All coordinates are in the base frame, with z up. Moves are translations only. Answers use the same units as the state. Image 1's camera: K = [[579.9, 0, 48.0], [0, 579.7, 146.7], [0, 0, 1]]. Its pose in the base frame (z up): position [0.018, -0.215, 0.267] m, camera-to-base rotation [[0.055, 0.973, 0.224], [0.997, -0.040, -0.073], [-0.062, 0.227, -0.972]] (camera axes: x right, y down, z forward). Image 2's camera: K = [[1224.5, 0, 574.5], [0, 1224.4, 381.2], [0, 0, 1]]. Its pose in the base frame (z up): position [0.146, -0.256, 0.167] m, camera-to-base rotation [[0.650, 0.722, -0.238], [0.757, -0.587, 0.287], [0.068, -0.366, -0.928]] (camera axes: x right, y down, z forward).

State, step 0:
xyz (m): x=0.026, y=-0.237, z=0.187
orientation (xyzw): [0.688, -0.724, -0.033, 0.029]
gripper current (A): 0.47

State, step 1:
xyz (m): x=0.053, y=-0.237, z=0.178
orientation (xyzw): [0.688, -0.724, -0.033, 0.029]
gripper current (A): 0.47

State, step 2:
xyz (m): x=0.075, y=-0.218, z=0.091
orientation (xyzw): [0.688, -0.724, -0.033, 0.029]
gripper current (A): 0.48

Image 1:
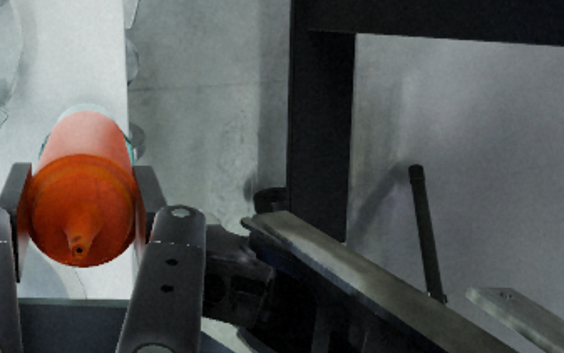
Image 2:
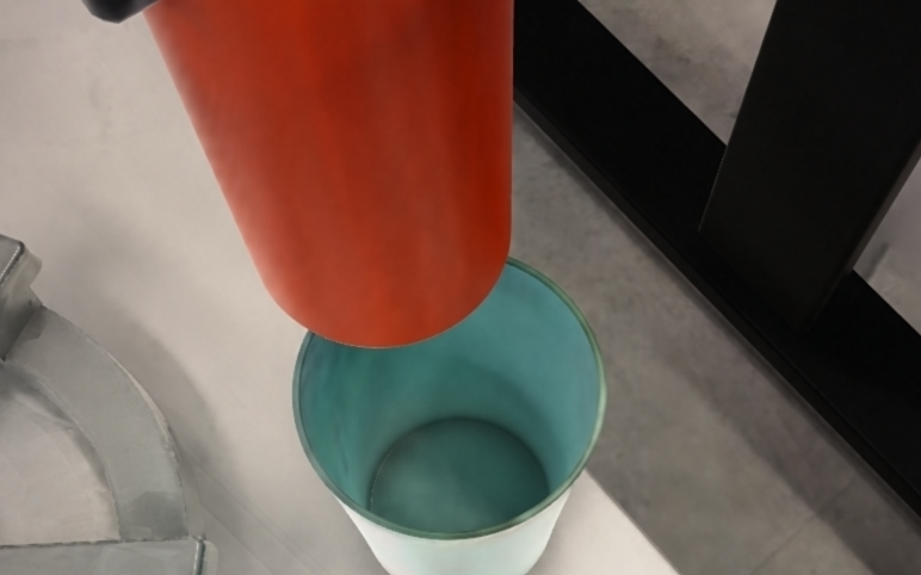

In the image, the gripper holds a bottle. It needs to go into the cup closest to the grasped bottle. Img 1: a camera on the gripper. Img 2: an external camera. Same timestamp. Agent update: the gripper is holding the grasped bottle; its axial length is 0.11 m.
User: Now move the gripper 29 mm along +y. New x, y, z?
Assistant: x=0.075, y=-0.189, z=0.091
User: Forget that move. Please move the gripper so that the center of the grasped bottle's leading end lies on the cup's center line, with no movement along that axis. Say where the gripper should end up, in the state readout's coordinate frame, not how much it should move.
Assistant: x=0.089, y=-0.219, z=0.091
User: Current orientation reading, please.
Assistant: [0.688, -0.724, -0.033, 0.029]
